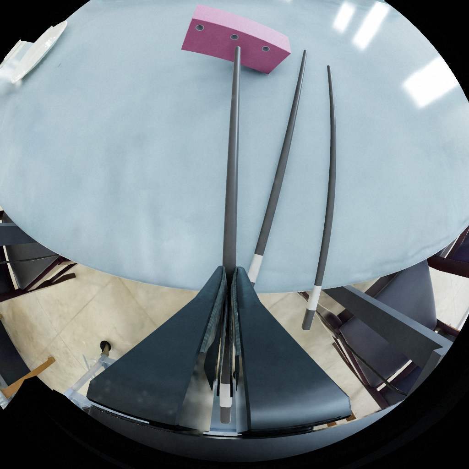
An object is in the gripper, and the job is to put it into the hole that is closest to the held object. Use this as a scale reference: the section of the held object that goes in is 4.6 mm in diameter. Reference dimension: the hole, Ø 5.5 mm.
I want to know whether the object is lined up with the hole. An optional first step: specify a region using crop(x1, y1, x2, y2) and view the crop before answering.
crop(190, 20, 290, 120)
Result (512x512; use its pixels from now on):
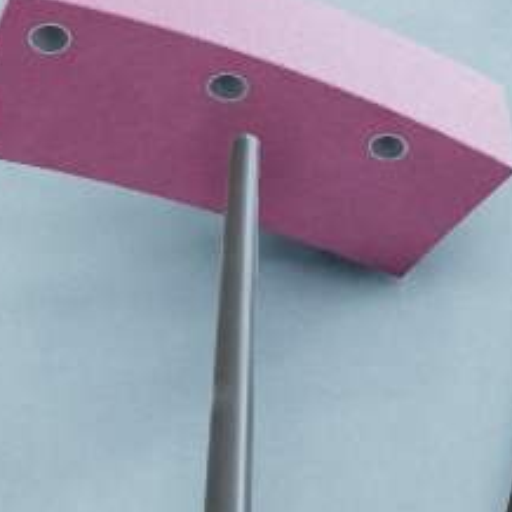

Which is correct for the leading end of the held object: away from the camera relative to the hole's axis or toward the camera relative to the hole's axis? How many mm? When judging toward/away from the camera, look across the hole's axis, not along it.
Away, 2.6 mm

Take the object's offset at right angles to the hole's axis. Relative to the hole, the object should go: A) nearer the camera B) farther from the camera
A

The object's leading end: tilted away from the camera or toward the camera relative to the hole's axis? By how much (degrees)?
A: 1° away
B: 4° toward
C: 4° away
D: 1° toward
C
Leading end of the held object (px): [244, 140]
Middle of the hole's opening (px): [227, 87]
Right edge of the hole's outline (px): [245, 88]
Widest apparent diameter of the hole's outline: 36 px
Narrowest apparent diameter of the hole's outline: 25 px
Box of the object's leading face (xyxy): [229, 130, 259, 150]
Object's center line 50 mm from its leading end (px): [235, 348]
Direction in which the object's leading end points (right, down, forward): [0.03, -1.00, 0.03]
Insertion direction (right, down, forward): [0.03, -1.00, -0.04]
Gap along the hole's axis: 11.9 mm
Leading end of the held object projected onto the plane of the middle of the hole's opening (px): [246, 100]
